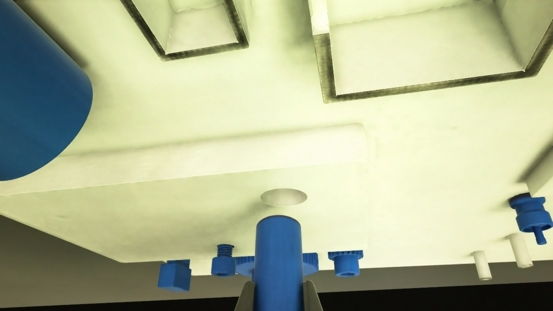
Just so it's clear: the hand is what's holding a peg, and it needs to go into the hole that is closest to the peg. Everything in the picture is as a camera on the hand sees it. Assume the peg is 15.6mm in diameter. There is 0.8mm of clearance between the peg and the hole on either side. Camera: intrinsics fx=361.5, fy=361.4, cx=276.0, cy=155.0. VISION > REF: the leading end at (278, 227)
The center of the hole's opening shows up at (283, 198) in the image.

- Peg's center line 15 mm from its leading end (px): (278, 266)
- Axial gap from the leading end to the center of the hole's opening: 12.1 mm
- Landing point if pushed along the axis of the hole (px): (278, 195)
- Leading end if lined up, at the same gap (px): (284, 229)
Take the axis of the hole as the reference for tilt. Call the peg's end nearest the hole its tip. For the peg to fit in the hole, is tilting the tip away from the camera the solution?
No
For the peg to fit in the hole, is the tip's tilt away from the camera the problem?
Yes
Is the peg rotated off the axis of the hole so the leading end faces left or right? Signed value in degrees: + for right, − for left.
0
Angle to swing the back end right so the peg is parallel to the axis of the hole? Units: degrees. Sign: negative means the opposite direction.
0
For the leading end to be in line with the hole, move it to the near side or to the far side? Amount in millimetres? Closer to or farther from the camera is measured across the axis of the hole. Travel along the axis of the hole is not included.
Far side, 3.0 mm
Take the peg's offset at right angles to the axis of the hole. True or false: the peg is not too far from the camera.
True
